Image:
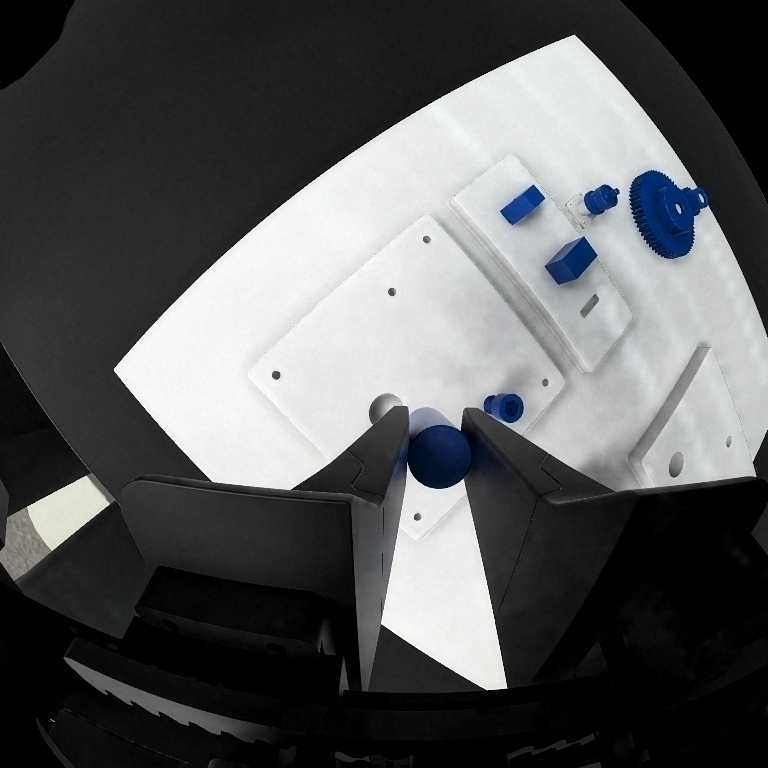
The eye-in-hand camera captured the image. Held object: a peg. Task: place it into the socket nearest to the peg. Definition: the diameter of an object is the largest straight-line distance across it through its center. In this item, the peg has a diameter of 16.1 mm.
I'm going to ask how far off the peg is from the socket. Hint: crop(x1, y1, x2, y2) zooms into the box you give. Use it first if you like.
crop(330, 320, 530, 520)
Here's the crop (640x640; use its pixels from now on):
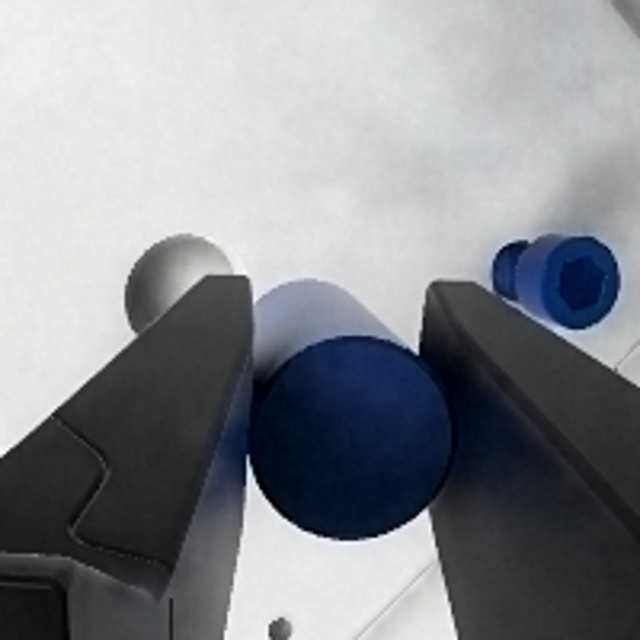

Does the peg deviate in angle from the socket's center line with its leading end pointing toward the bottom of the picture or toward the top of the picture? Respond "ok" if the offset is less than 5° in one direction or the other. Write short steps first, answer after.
Leading end at x=307, y=349
30 mm back along its center line: x=331, y=396
If it were straight, that would be at x=400, y=398
The difference has a component of 3.9 px toward the top of the picture
At about 10.76 px/mm, that's 3.9 / 10.76 = 0.4 mm
Its back end leans asin(0.4 / 30) = 1° that way, so its leading end points toward the bottom of the picture
Final answer: ok

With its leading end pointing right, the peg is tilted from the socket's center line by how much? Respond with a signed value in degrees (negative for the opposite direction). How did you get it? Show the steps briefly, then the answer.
Leading end at x=307, y=349
30 mm back along its center line: x=331, y=396
If it were straight, that would be at x=400, y=398
The difference has a component of 66.7 px left
At about 10.37 px/mm, that's 66.7 / 10.37 = 6.4 mm
Its back end leans asin(6.4 / 30) = 12° that way, so its leading end points right
Final answer: 12

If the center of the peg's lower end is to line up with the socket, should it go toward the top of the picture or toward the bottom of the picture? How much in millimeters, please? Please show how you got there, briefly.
Leading end at x=307, y=349, socket at x=188, y=297
Gap along the axis ≈ 30.6 mm
Pushed straight in, it lands at x=243, y=315
Its miss has a component of 18.8 px toward the bottom of the picture
Scale that way ≈ 7.26 px/mm
Offset = 18.8 / 7.26 = 2.6 mm
Final answer: up, 2.6 mm
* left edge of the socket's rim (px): x=125, y=299
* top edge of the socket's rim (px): x=188, y=234
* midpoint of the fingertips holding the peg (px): x=316, y=333
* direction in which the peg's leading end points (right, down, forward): [0.03, -0.03, 1.00]
